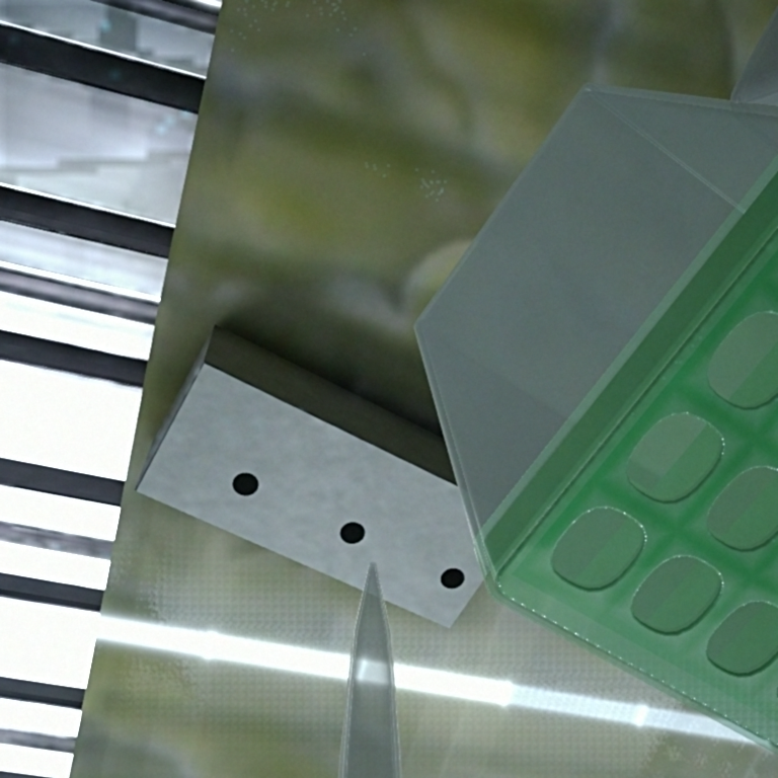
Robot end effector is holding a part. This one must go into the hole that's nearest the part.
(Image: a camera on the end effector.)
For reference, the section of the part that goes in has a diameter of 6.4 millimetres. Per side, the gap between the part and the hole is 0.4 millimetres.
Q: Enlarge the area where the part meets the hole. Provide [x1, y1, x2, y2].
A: [250, 440, 490, 680]
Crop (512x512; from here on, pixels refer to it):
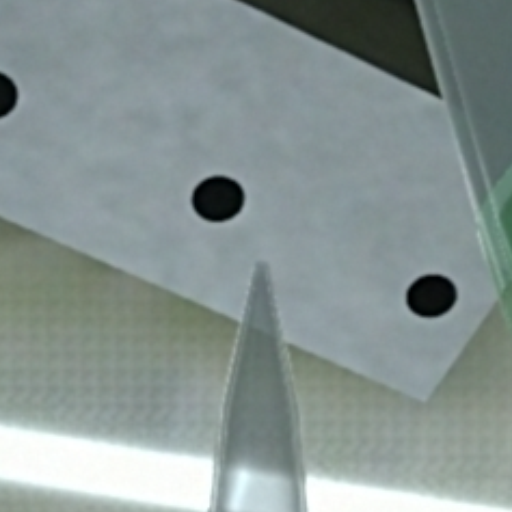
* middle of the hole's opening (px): (218,199)
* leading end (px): (261,268)
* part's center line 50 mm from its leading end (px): (258,500)
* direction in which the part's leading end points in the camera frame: [-0.01, -0.24, 0.97]
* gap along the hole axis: 25.9 mm
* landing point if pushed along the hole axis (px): (248,157)
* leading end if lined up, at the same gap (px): (228,313)
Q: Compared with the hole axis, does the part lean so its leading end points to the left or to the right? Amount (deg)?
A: right, 3 degrees
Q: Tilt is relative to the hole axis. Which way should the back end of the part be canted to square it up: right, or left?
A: It should be canted right.
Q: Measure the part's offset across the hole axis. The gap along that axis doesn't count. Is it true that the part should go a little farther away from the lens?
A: Yes
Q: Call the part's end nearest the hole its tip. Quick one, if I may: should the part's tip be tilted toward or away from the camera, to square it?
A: Toward
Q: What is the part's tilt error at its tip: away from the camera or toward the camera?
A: The tip is off by 9° away from the camera.
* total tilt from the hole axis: 9 degrees
